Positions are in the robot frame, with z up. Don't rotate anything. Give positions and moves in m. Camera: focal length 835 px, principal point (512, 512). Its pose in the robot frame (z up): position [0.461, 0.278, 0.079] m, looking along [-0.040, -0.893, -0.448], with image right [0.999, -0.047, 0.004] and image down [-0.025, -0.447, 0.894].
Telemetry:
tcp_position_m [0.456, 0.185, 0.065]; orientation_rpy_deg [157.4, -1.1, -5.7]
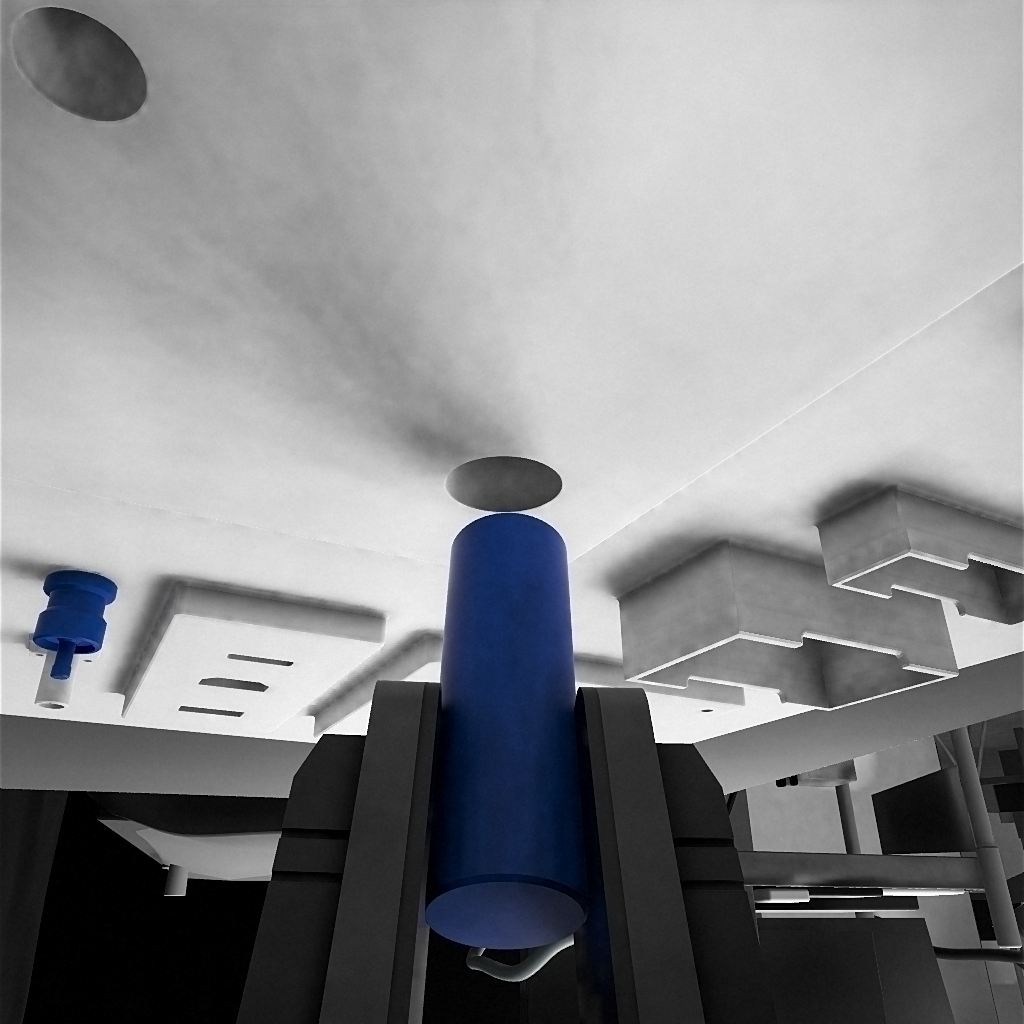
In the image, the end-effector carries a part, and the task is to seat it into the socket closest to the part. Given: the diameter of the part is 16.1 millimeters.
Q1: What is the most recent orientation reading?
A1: [157.4, -1.1, -5.7]
